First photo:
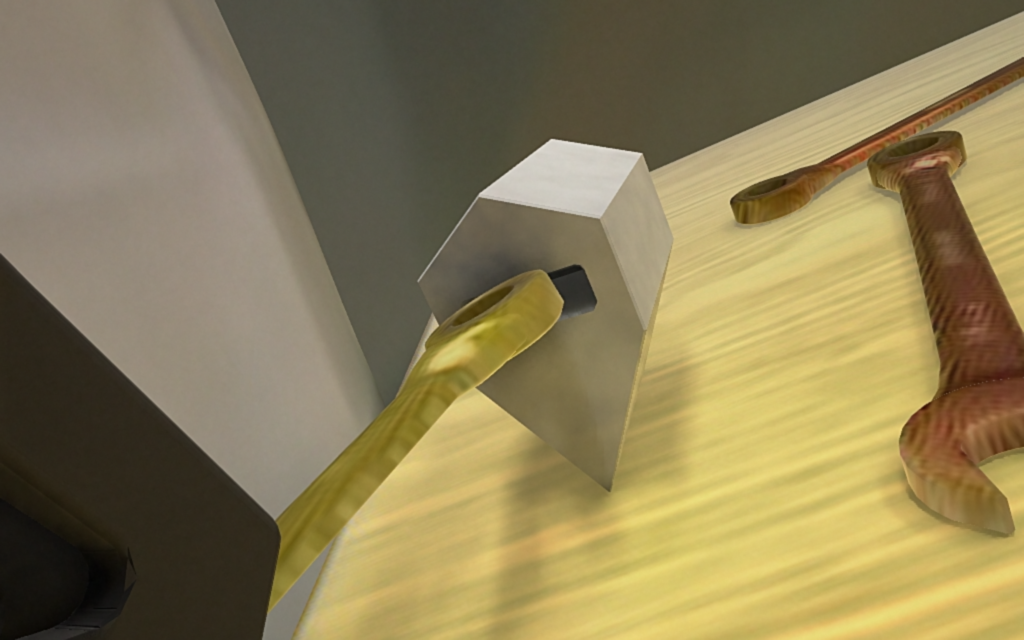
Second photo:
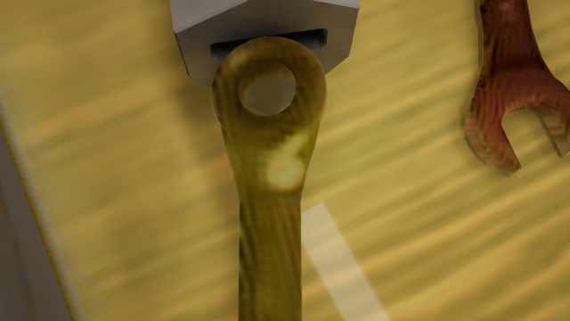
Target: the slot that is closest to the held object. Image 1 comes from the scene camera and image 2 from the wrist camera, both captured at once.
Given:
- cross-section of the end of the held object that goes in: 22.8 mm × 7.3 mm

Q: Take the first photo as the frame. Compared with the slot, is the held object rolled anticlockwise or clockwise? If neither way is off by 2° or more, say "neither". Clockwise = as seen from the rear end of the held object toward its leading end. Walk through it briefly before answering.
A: Across its leading end, its midline runs from [511, 276] to [533, 312]
Matched to the slot, that would run from [513, 275] to [530, 313]
So it's rolled about 9° anticlockwise
Answer: Anticlockwise
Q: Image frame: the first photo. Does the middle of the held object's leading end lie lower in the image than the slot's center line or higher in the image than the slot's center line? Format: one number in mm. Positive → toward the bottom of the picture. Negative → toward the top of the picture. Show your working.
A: Leading end at [522, 294], slot at [526, 305]
Gap along the axis ≈ 0.3 mm
Pushed straight in, it lands at [522, 294]
Its miss has a component of 11.1 px toward the top of the picture
Scale that way ≈ 5.3 px/mm
Offset = 11.1 / 5.3 = 2.1 mm
Answer: -2.1
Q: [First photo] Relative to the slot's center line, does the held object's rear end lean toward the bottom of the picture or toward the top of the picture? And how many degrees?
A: Down, 4°
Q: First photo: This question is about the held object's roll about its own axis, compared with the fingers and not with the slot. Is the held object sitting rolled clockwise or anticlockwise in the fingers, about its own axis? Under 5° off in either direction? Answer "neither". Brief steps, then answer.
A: Across its leading end, its midline runs from [511, 276] to [533, 312]
Square in the fingers, that would run from [514, 275] to [530, 313]
So it's rolled about 10° anticlockwise
Answer: Anticlockwise
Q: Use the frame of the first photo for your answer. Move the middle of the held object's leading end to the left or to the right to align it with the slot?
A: Right
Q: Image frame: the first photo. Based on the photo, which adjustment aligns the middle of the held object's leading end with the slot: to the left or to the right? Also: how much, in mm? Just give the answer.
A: Right, 0.8 mm
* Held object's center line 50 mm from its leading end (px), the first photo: [356, 473]
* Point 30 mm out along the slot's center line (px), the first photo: [468, 388]
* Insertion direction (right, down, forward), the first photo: [0.29, -0.40, 0.87]
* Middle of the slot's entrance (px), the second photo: [269, 45]
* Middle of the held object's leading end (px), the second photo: [269, 42]
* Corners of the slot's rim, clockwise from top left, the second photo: [208, 43], [328, 27], [325, 47], [212, 63]
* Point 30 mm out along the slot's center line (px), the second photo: [291, 184]
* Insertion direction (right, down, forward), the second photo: [-0.15, -0.94, 0.30]
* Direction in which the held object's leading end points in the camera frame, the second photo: [-0.01, -0.96, 0.29]
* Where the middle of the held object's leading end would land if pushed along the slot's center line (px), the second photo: [269, 40]
